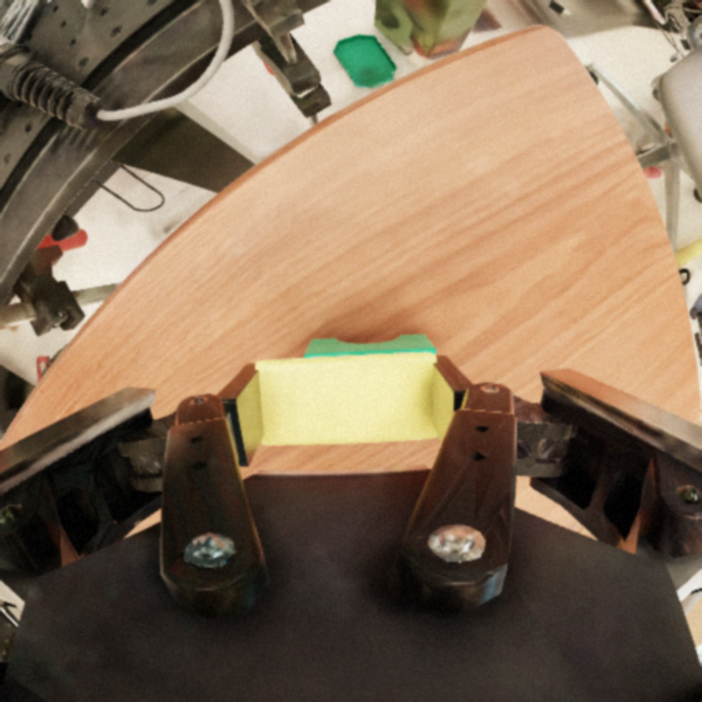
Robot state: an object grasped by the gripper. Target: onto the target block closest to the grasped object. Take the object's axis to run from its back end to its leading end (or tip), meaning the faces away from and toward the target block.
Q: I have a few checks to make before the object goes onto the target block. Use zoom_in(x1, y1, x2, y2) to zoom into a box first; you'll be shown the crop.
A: zoom_in(180, 230, 460, 510)
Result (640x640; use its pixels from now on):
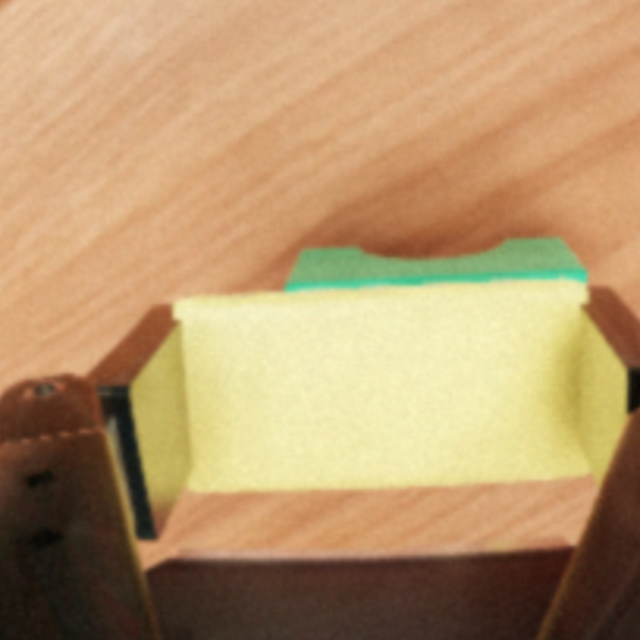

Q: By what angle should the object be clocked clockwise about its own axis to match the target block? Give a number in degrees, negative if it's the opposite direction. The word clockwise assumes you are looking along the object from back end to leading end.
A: 0

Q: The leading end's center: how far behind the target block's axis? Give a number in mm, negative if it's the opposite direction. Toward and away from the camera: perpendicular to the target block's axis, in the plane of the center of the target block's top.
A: -8

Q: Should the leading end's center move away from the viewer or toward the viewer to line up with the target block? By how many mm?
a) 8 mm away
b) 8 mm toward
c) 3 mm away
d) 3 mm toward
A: a

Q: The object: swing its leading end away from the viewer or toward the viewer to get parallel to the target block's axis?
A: toward

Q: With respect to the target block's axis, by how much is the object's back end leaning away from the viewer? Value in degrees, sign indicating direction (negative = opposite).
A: -14

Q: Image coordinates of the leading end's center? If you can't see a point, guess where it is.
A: [383, 376]

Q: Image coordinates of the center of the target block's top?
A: [439, 346]

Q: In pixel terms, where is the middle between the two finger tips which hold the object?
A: [382, 345]

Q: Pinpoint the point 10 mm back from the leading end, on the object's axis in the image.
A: [382, 387]

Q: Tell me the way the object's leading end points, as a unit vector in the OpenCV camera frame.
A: [0.01, -0.03, 1.00]

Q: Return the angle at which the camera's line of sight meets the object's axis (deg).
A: 9

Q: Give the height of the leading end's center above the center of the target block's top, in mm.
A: 33

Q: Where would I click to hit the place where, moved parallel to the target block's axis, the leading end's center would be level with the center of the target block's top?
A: [387, 311]
